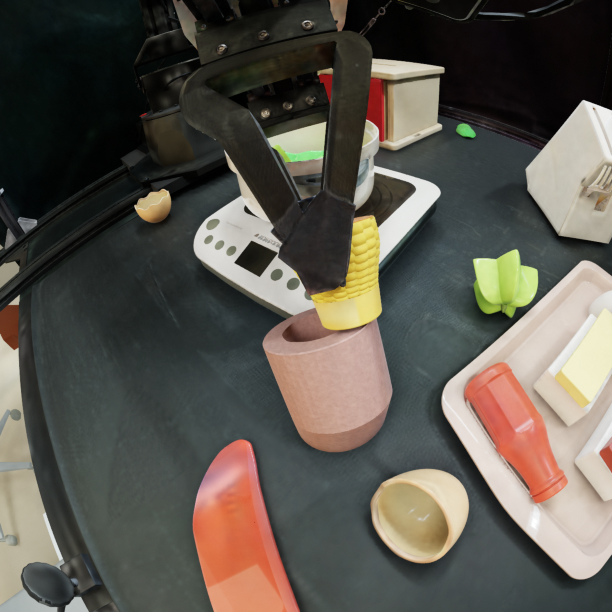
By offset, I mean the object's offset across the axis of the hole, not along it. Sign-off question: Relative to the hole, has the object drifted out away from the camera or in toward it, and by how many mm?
In toward the camera, 7.0 mm
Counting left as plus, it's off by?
-15.3 mm
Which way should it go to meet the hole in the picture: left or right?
Left
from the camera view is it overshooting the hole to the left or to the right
to the right
